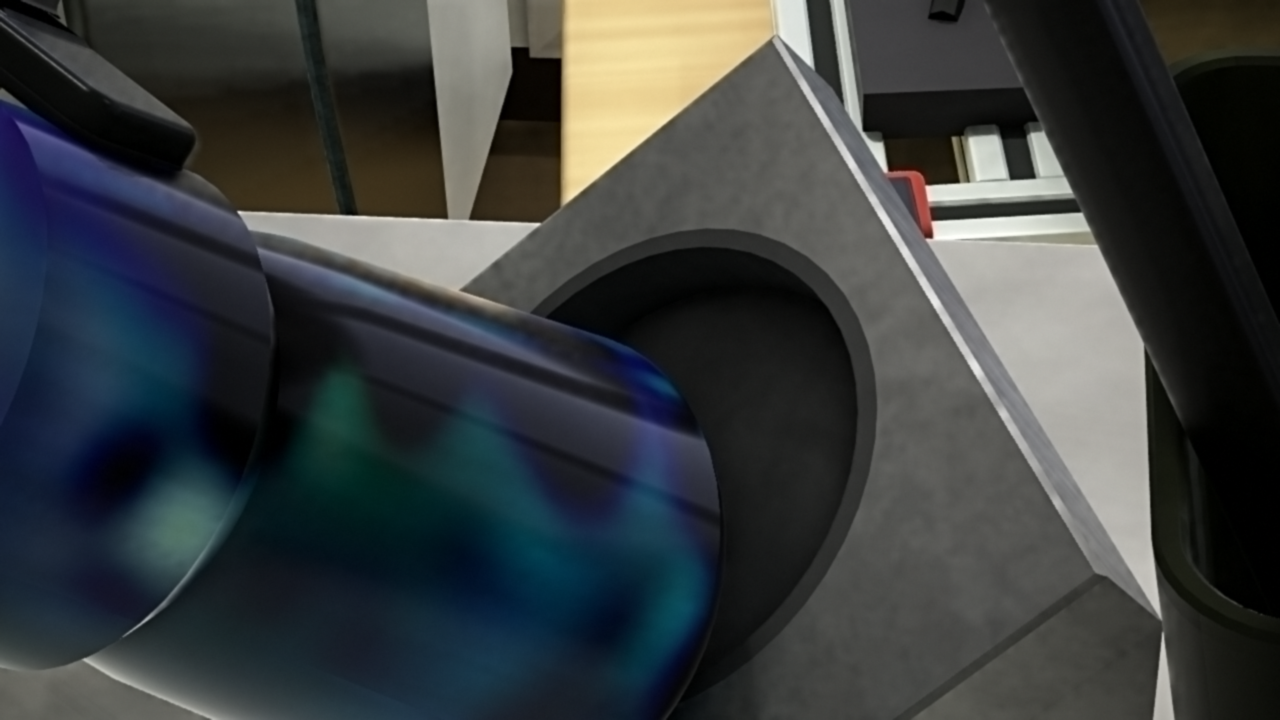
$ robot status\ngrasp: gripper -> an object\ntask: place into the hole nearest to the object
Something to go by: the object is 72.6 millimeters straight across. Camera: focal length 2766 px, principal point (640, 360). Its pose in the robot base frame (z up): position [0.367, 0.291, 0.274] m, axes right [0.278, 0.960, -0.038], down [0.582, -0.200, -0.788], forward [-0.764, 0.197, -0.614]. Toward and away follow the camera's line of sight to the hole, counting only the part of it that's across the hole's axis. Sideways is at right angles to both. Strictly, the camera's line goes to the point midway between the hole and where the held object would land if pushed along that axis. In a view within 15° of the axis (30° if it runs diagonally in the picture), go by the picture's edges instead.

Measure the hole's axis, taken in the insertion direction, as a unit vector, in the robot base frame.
[-0.16, 0.59, -0.79]
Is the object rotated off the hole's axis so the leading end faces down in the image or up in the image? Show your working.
Leading end at (540, 580)
50 mm back along its center line: (303, 493)
If it were straight, that would be at (324, 446)
The difference has a component of 50.4 px down in the image
At about 7.57 px/mm, that's 50.4 / 7.57 = 6.7 mm
Its back end leans asin(6.7 / 50) = 8° that way, so its leading end points up in the image
=> up
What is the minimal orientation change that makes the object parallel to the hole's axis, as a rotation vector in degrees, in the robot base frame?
[-6, -4, -2]
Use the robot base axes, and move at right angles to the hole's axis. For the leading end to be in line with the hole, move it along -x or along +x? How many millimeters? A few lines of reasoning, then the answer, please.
Move down in the image ≈ -22.0 mm, along [0.38, -0.71, -0.60]
Move farther from the camera ≈ 1.4 mm, along [-0.91, -0.40, -0.10]
x: -22.0 × 0.38 + 1.4 × -0.91 = -9.6 mm
=> 9.6 mm -x
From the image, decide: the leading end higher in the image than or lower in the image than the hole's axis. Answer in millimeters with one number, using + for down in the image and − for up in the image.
22.0
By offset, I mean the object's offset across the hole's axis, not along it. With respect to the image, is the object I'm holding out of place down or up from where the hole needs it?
down
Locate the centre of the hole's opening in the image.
(641, 467)
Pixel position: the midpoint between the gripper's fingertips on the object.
(24, 405)
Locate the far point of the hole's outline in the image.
(494, 375)
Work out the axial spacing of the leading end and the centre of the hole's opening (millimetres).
6.5
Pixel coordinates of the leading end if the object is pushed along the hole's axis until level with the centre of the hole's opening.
(565, 596)
